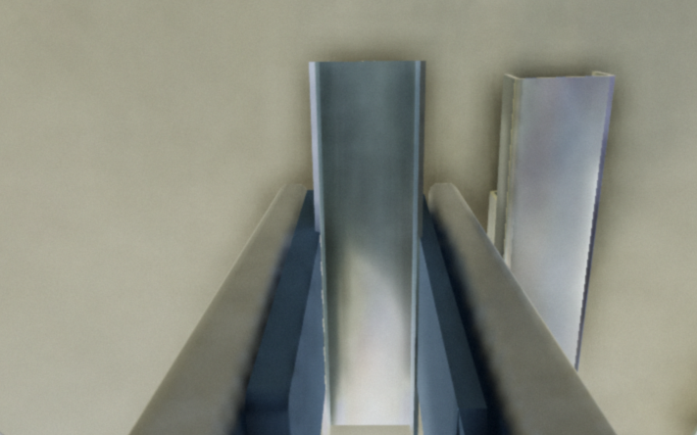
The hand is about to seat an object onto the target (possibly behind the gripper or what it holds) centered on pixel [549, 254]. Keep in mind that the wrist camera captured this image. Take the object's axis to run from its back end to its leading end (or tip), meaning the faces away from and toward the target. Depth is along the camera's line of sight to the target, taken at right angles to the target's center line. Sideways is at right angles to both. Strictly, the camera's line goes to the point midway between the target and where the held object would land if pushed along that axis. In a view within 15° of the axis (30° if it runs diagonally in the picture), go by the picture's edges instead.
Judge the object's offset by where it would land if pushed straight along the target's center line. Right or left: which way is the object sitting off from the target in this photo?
left
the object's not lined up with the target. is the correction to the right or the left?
to the right
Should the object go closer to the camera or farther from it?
Farther
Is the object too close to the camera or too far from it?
Too close
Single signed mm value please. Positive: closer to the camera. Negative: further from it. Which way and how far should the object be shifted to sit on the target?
-11
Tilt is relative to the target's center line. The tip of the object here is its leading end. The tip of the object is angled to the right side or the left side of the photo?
It is angled to the left side.
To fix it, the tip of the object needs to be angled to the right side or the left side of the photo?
It needs to be angled to the right side.
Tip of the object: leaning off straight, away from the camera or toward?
Away
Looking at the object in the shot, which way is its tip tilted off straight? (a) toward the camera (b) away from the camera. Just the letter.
b
